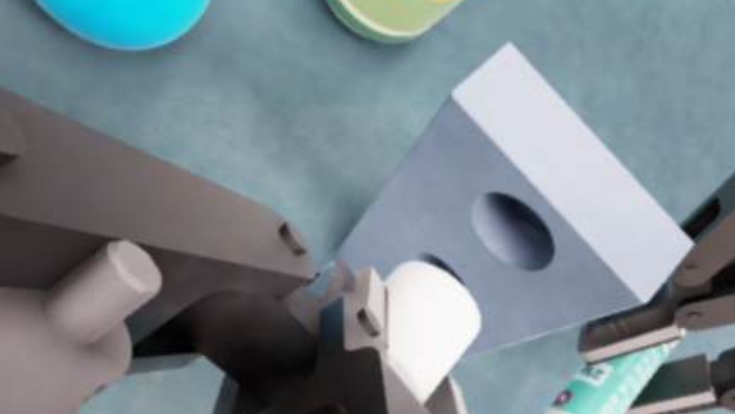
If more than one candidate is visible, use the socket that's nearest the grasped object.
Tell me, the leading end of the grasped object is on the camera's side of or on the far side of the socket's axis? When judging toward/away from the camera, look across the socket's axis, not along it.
camera's side
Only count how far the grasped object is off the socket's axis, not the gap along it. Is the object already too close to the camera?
Yes
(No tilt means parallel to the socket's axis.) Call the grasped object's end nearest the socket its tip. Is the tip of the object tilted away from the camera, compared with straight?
Yes
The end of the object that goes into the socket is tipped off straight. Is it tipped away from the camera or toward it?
away
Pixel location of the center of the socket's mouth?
(511, 233)
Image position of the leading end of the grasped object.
(435, 303)
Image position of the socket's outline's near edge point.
(533, 210)
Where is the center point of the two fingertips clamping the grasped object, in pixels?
(378, 359)
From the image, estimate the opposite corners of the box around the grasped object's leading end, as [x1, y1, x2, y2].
[392, 261, 480, 341]
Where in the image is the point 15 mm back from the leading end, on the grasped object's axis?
(399, 344)
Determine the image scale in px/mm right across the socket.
3.8
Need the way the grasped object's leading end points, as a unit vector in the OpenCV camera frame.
[0.60, -0.65, 0.46]
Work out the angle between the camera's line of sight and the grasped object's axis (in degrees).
55 degrees
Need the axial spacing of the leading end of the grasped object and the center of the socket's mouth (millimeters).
32 mm
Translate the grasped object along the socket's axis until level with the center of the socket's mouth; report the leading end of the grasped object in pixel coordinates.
(513, 222)
